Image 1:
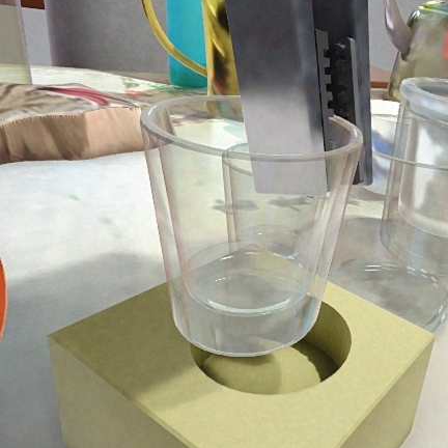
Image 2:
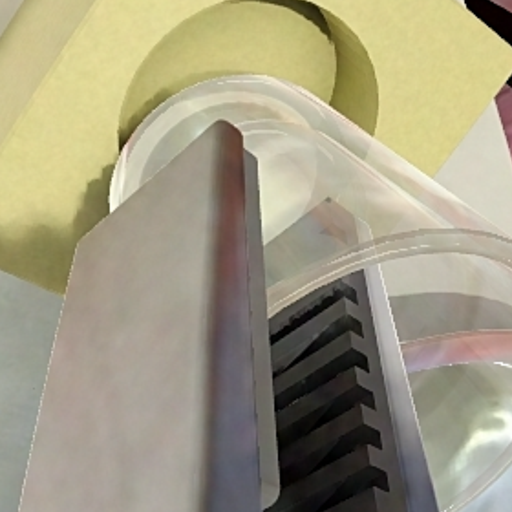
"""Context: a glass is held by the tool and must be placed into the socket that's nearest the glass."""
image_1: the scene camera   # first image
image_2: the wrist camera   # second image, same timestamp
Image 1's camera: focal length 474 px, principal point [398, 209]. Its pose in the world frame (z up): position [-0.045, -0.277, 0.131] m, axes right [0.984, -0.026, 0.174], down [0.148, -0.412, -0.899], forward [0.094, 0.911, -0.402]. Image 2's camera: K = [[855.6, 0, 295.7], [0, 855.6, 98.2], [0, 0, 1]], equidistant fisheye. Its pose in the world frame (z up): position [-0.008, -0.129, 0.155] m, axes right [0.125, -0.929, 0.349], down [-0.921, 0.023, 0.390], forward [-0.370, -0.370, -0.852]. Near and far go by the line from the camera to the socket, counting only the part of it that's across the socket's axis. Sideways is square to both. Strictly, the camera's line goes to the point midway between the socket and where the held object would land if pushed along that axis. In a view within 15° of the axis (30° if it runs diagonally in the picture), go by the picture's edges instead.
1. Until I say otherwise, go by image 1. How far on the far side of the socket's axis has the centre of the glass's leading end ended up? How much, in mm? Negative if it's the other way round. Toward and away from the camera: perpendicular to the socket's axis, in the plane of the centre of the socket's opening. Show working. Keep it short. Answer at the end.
Image 1: leading end at [248, 311], socket at [274, 334]
Image 2: leading end at [230, 185], socket at [253, 126]
Let g be the gap along the axis, d the offset away from image 1's camera, and s the offset to the right in image 1
s ≈ -7.2 mm
In image 1 it looks 6.1 mm out along the axis: 0.77 g + 0.64 d + 0.02 s = 6.1
In image 2 it looks -8.3 mm across the axis (right is positive): -0.88 d + 0.47 s = -8.3
Solving: g = 3.5 mm, d = 5.6 mm
So: 5.6
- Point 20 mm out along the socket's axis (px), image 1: [279, 273]
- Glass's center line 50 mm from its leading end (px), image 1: [258, 138]
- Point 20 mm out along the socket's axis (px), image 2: [299, 188]
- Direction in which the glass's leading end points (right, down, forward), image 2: [-0.35, -0.39, 0.85]
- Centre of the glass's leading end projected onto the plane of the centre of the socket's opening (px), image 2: [223, 174]
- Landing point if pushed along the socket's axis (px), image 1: [248, 321]
